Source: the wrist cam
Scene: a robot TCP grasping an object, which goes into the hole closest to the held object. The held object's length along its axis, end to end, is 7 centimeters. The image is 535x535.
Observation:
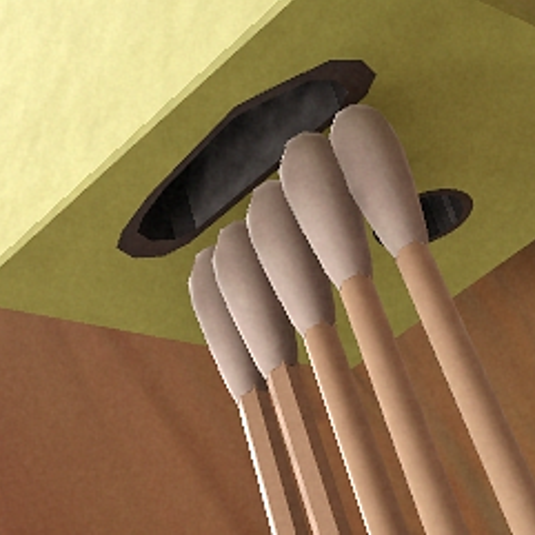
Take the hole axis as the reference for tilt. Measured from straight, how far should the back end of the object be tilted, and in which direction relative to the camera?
12°, away from the camera
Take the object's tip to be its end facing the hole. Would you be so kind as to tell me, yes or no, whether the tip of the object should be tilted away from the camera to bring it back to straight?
No
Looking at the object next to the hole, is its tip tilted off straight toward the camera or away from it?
Its tip is tilted off away from the camera.
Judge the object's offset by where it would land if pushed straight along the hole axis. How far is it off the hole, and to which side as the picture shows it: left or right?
2.4 mm to the right
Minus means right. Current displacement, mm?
-2.4 mm
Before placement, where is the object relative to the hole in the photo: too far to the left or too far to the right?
It's too far to the right.
